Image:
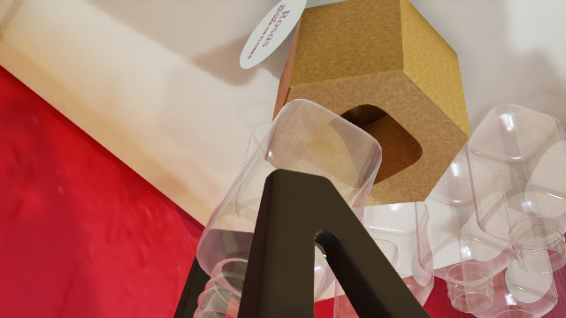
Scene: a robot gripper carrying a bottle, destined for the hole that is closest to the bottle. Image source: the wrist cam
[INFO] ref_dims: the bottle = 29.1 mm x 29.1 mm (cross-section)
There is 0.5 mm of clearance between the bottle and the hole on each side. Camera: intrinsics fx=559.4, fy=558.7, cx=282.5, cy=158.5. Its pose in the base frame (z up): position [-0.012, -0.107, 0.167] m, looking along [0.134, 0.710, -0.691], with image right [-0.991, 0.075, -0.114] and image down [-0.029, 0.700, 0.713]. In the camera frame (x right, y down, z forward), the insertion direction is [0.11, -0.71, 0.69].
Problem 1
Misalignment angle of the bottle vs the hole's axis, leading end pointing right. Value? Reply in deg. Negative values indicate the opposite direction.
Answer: 14.1
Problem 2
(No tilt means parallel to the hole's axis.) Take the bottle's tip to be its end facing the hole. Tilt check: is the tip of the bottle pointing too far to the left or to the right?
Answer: right
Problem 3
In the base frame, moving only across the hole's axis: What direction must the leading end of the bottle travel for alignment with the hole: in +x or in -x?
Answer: -x
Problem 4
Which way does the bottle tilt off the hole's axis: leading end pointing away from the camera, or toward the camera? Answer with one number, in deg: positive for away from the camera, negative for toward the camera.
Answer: 6.3
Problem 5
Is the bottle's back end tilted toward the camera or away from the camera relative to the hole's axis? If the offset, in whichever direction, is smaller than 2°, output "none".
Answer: Toward
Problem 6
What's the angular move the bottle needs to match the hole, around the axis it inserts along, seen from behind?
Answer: 23.3 degrees clockwise
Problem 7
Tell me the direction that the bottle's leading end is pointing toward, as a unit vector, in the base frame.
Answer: [-0.24, 0.12, -0.96]
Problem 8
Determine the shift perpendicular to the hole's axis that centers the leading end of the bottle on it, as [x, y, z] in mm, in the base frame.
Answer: [-11.0, 18.3, 0.0]
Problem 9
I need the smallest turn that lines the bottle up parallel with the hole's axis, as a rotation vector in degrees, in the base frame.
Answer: [-7, -14, 0]
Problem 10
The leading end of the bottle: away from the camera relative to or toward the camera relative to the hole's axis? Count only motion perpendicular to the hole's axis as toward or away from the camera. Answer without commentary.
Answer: Toward
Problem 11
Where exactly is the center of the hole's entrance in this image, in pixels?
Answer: (362,149)
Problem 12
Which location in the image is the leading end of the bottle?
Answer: (321,149)
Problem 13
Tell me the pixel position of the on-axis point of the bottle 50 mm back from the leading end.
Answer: (245,295)
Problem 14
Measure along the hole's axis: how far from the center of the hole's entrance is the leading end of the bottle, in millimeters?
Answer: 19.1 mm
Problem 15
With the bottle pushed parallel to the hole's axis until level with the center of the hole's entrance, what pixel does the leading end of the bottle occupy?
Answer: (325,103)
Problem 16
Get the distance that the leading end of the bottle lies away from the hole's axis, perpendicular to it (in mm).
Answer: 21.4 mm
